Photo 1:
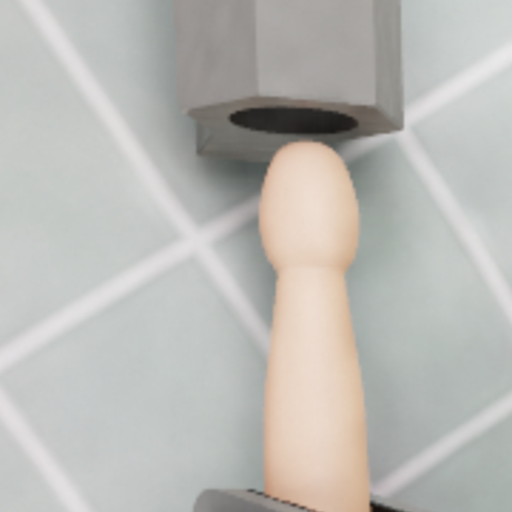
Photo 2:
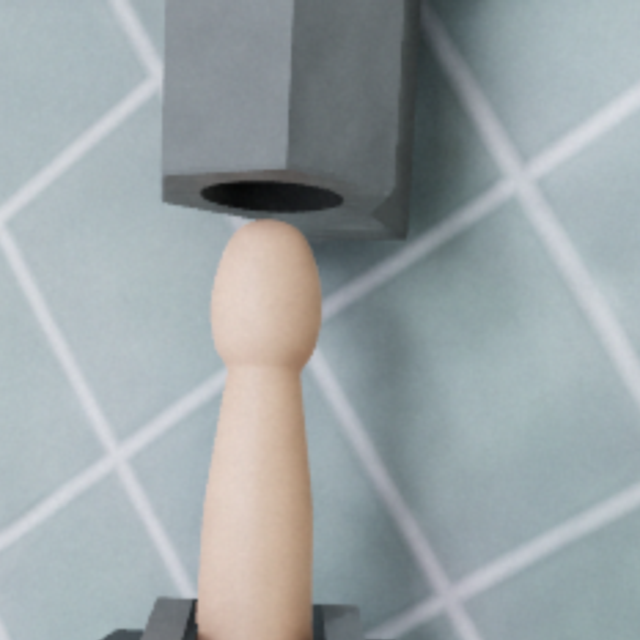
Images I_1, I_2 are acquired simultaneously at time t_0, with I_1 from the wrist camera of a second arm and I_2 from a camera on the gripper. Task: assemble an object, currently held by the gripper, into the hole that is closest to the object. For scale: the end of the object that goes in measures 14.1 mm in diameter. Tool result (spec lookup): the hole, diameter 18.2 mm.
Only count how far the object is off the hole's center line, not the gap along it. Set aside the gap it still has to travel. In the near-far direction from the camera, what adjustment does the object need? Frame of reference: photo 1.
Move it farther from the camera.
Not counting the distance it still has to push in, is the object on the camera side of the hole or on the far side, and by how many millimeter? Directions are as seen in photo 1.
On the camera side, 2 mm.
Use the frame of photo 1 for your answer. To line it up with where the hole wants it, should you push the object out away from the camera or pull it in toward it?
Push out
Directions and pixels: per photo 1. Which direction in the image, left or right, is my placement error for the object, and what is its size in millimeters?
Right, 2 mm
